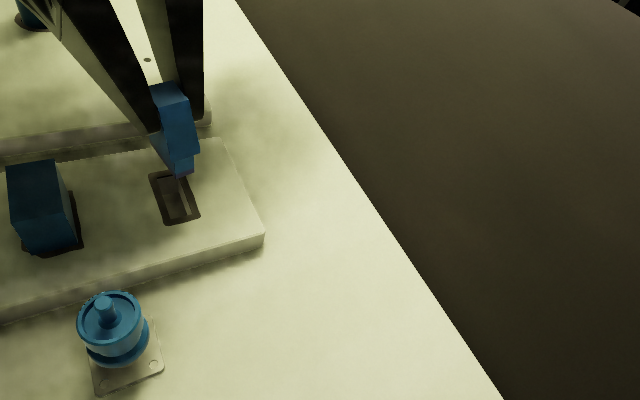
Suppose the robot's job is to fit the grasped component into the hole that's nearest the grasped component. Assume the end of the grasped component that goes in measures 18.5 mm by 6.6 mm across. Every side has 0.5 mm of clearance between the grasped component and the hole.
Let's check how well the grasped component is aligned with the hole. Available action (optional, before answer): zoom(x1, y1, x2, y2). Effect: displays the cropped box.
zoom(100, 80, 280, 260)
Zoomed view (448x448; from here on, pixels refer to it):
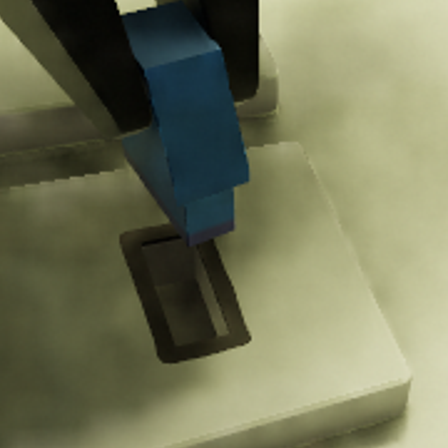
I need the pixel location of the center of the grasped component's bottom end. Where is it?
(179, 192)
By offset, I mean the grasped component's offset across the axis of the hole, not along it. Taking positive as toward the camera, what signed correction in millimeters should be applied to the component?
+5.8 mm
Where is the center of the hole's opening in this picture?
(184, 286)
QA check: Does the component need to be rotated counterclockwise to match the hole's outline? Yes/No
No
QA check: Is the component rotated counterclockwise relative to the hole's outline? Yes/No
Yes
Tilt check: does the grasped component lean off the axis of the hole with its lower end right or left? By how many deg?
0°
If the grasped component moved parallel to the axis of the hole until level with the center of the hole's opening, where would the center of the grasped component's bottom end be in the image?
(184, 255)
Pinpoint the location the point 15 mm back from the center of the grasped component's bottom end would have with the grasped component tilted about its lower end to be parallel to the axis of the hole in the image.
(171, 106)
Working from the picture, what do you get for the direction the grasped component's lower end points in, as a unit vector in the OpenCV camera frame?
[-0.21, 0.62, 0.76]
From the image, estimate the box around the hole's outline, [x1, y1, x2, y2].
[139, 231, 231, 347]
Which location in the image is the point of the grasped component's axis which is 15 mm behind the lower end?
(170, 106)
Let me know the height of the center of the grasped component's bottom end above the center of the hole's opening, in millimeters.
13.0
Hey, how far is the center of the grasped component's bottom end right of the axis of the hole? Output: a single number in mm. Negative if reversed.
+0.4
